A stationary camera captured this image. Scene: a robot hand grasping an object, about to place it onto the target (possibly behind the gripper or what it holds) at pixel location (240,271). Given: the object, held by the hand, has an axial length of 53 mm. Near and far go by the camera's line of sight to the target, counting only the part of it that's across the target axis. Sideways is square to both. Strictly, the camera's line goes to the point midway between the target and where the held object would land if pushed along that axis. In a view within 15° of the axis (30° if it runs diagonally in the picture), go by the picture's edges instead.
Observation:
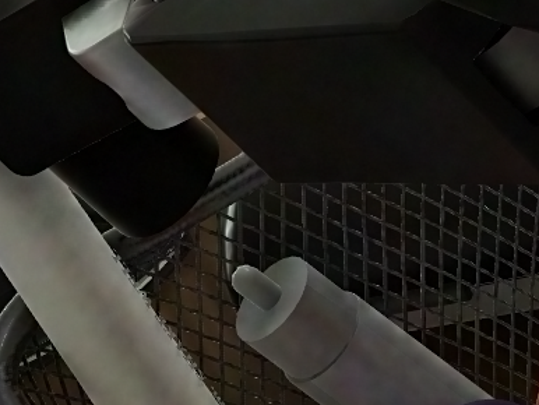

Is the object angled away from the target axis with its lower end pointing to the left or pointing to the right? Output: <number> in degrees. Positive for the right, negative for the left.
+14
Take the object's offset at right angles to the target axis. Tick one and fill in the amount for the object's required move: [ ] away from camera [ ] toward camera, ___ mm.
Away from camera, 5.6 mm
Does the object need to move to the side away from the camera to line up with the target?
Yes
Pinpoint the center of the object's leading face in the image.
(167, 181)
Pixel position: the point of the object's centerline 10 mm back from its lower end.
(118, 139)
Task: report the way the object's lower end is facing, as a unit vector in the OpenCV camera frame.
[0.60, 0.56, 0.58]
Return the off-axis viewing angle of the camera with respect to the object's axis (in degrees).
58
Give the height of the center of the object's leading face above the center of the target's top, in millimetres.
23.5
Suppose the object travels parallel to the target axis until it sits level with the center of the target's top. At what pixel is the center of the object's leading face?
(241, 299)
